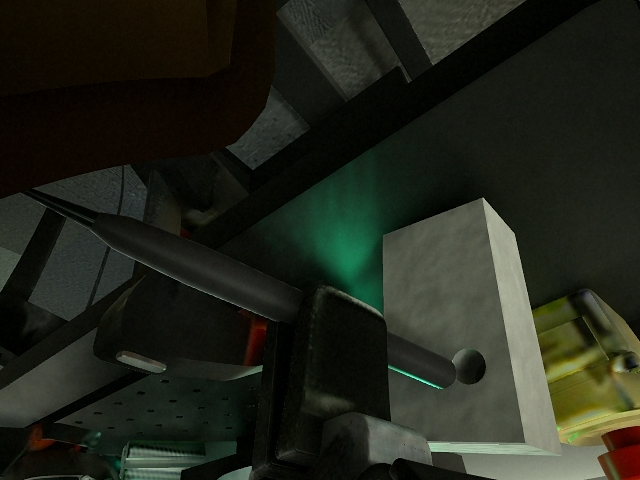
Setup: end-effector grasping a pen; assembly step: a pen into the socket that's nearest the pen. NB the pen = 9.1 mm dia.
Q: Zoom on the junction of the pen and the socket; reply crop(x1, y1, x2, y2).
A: crop(400, 290, 520, 410)
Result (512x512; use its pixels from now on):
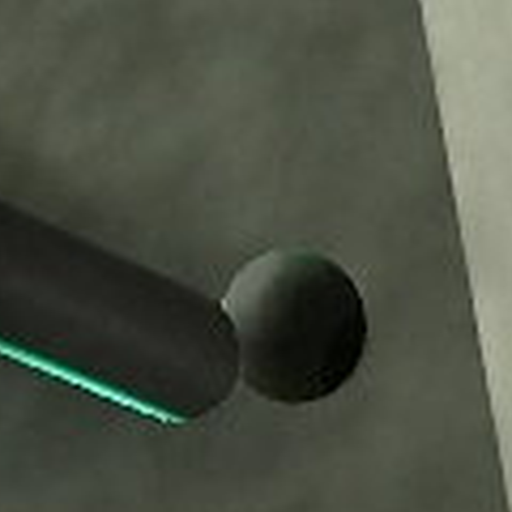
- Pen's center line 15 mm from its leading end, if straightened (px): x=92, y=313
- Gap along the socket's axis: 5 mm
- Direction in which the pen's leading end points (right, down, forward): [0.80, 0.43, 0.40]
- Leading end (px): x=202, y=363

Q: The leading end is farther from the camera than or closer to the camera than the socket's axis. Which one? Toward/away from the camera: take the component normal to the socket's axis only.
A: Farther

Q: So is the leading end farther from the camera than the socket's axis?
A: Yes

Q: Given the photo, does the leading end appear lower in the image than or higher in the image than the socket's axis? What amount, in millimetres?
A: Lower, 5 mm

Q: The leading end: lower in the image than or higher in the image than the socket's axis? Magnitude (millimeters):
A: Lower, 5 mm
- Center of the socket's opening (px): x=290, y=324

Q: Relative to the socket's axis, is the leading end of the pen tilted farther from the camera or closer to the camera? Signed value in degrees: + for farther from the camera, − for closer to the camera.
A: -13

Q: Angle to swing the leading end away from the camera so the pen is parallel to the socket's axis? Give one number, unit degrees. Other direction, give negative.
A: +13
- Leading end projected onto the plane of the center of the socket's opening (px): x=236, y=378
